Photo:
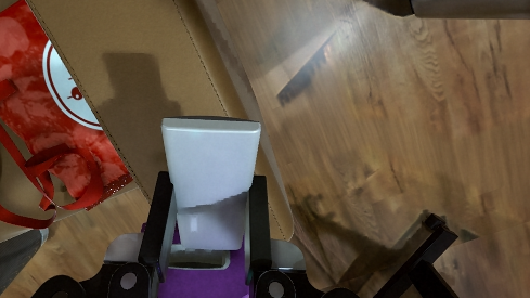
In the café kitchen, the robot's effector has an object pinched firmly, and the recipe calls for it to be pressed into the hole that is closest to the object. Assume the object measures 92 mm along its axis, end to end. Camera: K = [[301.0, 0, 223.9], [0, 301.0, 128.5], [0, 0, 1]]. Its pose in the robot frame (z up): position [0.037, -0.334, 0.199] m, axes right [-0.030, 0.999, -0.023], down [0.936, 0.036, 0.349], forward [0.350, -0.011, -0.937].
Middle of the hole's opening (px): x=191, y=256
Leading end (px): x=211, y=243
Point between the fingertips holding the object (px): x=211, y=185
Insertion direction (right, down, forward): [-0.02, 0.70, 0.71]
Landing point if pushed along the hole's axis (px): x=211, y=247
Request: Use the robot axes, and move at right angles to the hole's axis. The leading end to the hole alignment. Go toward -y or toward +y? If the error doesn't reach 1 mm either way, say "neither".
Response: -y
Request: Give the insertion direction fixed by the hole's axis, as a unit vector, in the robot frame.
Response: [0.91, 0.00, -0.42]
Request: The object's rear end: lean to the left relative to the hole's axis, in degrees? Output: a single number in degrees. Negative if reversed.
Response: -1
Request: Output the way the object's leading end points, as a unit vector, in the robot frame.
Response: [0.91, -0.01, -0.42]
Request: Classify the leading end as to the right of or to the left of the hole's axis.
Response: Right
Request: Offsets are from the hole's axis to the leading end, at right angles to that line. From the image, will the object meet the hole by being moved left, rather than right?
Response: Yes
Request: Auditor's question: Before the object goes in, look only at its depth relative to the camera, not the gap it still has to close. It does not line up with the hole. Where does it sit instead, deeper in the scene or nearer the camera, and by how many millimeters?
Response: Deeper in the scene, 3.2 mm
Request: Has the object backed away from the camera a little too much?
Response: Yes
